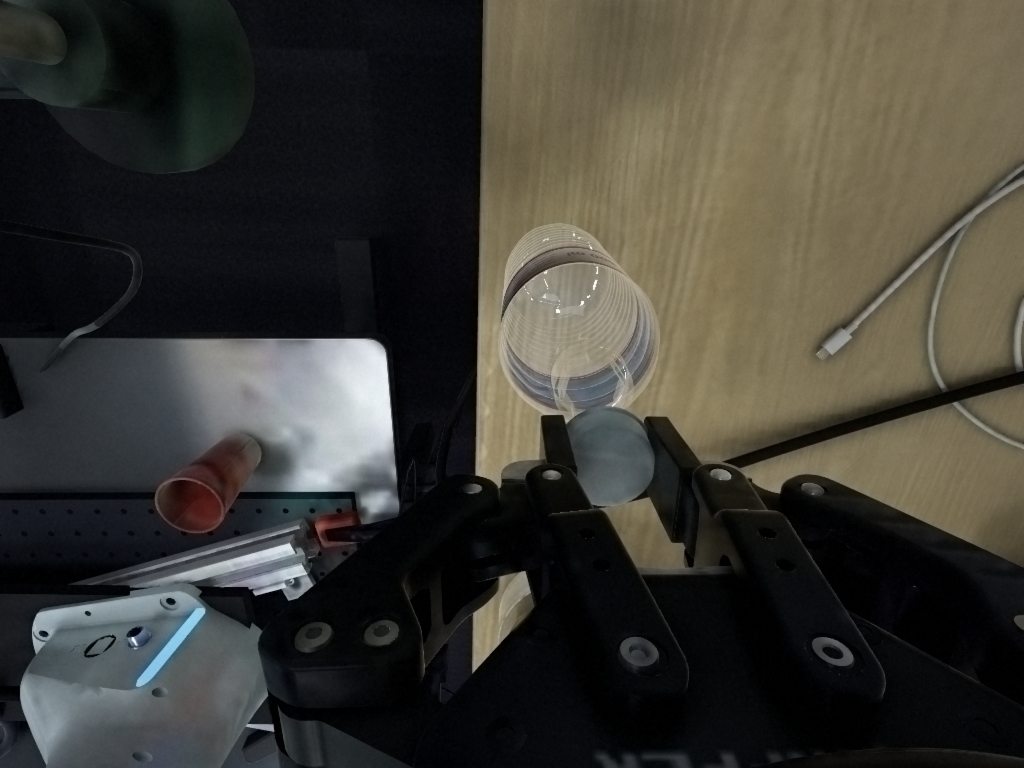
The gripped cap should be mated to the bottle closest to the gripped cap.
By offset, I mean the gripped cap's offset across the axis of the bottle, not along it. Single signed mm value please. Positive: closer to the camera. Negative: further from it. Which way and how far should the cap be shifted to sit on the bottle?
14.3
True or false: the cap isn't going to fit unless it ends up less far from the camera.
True
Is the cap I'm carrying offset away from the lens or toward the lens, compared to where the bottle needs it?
It's offset away from the lens.
